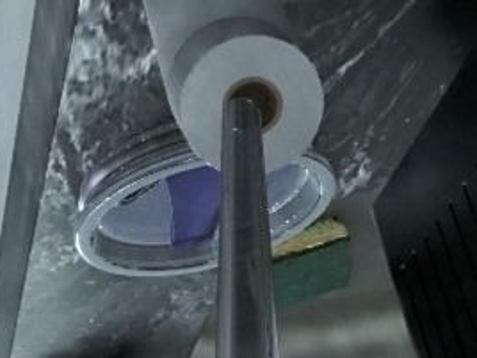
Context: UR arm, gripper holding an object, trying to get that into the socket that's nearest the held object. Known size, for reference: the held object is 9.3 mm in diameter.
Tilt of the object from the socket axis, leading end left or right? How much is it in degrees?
Right, 11.1 deg
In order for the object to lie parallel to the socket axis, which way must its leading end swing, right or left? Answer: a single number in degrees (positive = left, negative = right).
11.1
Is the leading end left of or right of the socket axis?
Left
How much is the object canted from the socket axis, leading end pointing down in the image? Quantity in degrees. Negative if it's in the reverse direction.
1.9
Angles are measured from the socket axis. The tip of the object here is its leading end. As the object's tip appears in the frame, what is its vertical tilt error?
Tip tilted down
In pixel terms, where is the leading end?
(241,116)
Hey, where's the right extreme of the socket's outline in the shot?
(277,105)
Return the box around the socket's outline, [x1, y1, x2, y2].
[227, 81, 277, 130]
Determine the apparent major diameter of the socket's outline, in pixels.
51 px
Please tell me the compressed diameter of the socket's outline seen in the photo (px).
48 px
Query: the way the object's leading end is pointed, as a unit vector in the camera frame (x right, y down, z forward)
[0.06, -0.18, 0.98]
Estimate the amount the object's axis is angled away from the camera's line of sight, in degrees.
15.2 deg
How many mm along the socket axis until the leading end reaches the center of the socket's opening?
6.9 mm
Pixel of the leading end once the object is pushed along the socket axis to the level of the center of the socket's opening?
(235,107)
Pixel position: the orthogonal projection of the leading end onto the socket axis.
(258,114)
